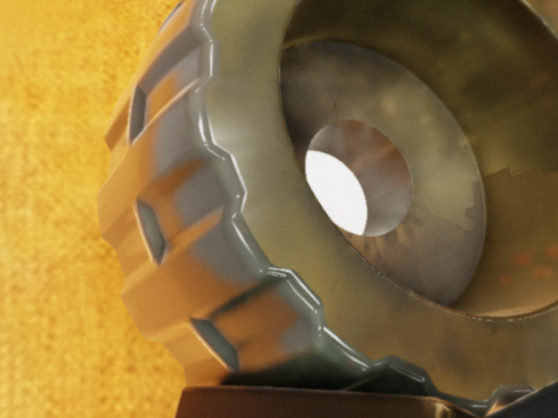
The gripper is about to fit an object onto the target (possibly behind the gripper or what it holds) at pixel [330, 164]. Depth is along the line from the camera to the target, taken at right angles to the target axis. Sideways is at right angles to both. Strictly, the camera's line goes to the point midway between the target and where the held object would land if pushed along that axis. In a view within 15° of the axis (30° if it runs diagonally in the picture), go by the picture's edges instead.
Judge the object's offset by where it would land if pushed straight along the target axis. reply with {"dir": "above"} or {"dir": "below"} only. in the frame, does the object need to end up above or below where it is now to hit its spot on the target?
{"dir": "above"}
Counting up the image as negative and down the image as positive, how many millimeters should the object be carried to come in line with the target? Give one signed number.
-3.3 mm
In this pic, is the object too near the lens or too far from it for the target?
Too near
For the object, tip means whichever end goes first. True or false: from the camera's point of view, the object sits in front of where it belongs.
True
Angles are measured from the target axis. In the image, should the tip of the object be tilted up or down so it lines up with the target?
down
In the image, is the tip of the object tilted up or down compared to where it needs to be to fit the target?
up
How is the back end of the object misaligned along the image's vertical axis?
Tilted down
